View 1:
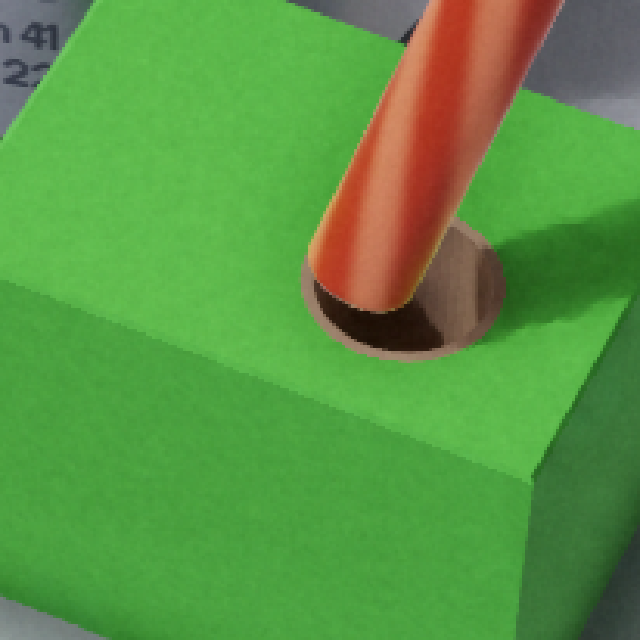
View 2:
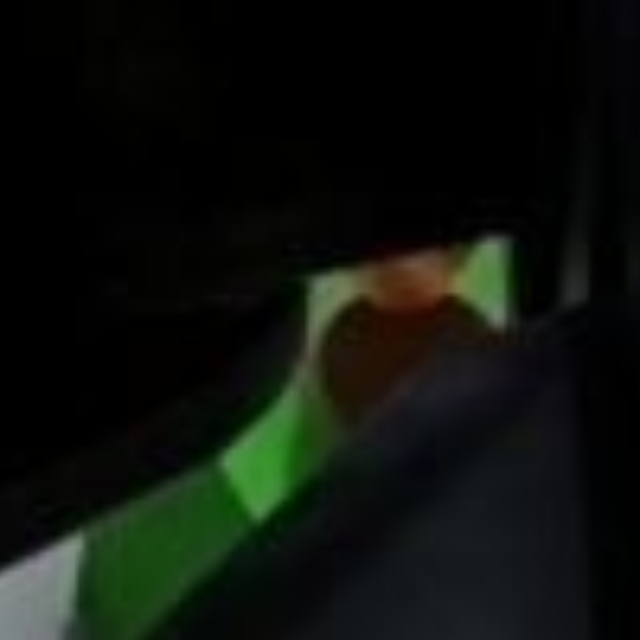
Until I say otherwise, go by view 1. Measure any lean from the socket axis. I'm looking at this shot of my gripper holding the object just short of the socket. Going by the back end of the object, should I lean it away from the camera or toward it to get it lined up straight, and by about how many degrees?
Toward the camera, 13°
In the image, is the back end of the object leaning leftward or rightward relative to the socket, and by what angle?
Rightward, 18°
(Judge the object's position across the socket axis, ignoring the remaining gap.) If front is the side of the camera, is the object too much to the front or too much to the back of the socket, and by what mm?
Too much to the front, 4.9 mm.
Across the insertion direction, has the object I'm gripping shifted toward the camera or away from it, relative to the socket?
It has shifted toward the camera.
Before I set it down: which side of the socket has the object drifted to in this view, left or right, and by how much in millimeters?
Left, 3.4 millimeters
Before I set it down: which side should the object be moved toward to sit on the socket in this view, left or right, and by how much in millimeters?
Right, 3.4 millimeters
